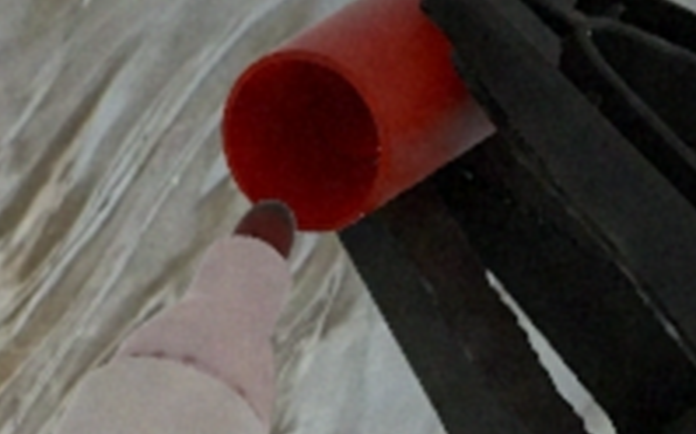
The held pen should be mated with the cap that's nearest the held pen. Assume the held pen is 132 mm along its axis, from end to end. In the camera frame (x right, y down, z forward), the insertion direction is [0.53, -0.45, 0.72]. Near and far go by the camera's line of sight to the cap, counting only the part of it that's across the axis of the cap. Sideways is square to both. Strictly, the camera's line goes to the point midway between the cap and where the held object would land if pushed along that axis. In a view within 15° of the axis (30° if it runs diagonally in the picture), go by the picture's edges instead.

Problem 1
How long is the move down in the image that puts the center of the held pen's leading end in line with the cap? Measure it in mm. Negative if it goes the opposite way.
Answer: -3.2
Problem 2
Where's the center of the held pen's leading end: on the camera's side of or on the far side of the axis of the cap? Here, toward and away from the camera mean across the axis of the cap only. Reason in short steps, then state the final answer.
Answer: Leading end at (278, 207), cap at (302, 143)
Gap along the axis ≈ 9.5 mm
Pushed straight in, it lands at (330, 171)
Its miss has a component of 8.6 px towards the camera
Scale that way ≈ 10.54 px/mm
Offset = 8.6 / 10.54 = 0.8 mm
So: Camera's side
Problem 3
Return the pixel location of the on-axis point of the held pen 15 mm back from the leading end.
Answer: (220, 331)
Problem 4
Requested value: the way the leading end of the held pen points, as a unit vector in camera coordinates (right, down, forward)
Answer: [0.35, -0.74, 0.57]
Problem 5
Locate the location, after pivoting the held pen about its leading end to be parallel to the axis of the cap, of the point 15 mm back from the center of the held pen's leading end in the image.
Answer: (186, 270)
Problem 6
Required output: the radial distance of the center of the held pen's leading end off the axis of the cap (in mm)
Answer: 3.3
